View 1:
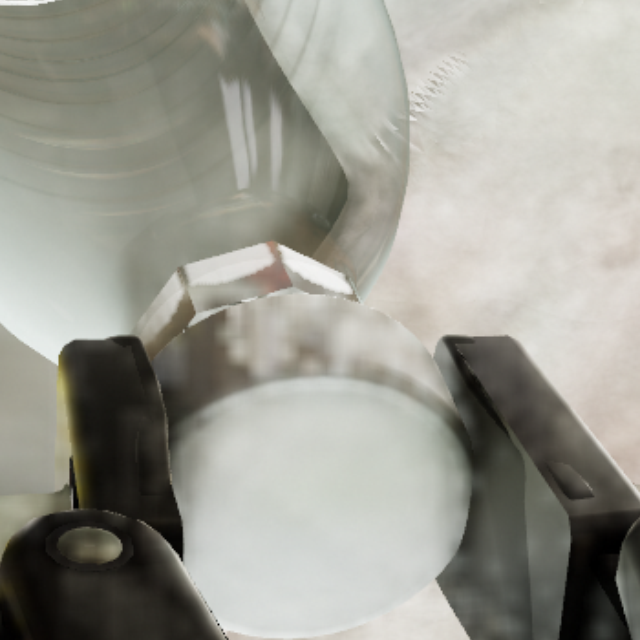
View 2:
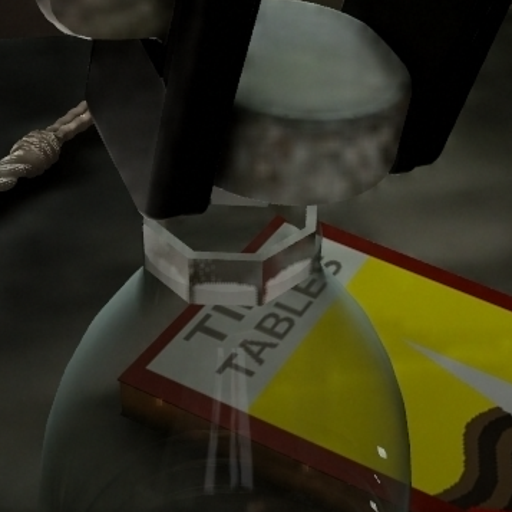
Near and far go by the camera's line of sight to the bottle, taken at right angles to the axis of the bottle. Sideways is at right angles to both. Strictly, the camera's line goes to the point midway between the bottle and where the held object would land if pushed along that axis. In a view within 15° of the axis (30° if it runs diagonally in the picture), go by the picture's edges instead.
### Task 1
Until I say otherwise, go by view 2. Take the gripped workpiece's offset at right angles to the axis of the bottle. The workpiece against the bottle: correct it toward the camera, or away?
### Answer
away
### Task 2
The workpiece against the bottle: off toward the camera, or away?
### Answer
toward the camera
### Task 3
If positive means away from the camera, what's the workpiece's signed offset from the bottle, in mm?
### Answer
-5 mm
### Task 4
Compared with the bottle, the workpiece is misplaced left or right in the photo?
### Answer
Right
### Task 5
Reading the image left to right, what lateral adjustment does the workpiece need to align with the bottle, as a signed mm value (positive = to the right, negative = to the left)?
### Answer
-6 mm
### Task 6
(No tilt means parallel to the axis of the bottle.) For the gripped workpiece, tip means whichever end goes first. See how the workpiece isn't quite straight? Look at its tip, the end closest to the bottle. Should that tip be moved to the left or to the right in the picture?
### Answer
Right
